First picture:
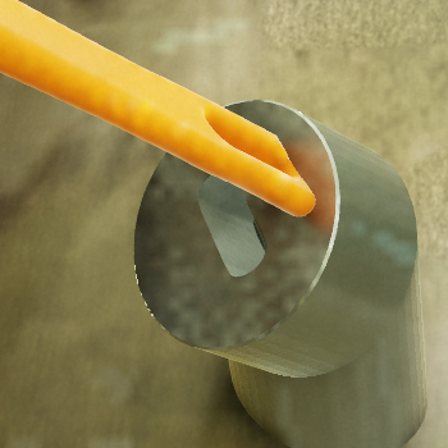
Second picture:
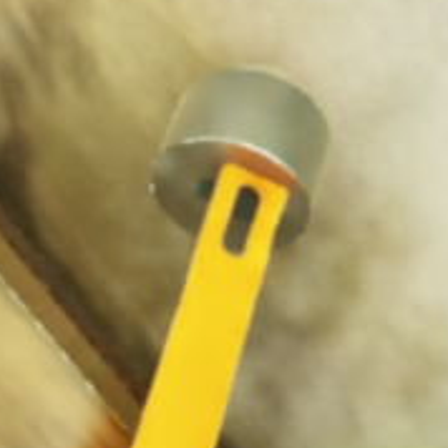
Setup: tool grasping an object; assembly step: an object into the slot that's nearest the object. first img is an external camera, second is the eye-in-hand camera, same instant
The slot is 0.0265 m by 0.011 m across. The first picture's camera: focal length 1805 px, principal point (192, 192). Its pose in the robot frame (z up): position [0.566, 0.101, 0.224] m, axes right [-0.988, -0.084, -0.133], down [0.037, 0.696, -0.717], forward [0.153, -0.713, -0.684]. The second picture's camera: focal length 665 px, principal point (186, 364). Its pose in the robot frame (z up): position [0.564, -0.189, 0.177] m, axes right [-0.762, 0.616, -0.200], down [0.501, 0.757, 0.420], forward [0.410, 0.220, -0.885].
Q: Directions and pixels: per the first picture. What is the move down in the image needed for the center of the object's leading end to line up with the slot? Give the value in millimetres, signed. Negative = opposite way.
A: 13.6
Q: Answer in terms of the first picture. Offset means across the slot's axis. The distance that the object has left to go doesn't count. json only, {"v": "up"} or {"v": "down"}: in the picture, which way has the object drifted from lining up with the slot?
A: {"v": "up"}
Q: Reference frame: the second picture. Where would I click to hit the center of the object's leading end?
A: (255, 178)
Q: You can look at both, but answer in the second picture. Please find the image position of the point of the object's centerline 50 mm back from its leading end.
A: (214, 311)
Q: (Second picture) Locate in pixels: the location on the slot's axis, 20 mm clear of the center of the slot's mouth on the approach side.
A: (212, 249)
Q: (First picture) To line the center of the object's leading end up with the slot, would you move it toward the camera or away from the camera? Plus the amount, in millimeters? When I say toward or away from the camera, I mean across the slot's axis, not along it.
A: Away, 11.1 mm
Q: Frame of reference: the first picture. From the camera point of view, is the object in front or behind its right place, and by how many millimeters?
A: In front, 11.1 mm
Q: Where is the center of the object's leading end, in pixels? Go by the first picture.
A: (290, 178)
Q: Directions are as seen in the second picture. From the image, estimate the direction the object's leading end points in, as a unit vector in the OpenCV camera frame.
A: [0.28, -0.87, 0.41]
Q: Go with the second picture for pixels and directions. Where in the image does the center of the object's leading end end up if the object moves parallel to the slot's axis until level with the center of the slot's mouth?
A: (256, 175)
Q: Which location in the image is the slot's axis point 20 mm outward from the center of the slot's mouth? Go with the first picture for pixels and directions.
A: (171, 197)
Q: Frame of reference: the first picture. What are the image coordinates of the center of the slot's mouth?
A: (230, 222)
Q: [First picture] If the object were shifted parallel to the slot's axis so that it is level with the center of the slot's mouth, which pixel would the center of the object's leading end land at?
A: (292, 179)
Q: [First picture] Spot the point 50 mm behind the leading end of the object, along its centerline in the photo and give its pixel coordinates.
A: (140, 106)
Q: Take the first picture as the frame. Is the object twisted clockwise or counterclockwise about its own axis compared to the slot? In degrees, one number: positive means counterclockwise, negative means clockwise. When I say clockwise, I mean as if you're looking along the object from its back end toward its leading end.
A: 5.5
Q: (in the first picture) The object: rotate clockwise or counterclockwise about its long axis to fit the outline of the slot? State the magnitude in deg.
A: Clockwise, 5.5°
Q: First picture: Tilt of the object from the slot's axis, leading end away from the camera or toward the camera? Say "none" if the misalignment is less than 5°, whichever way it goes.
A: none
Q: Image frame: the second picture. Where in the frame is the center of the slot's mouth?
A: (228, 201)
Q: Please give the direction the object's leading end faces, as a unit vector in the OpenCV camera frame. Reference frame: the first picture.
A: [0.61, 0.27, 0.75]
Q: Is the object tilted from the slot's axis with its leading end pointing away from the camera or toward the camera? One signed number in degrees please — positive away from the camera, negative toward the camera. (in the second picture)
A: 0.7
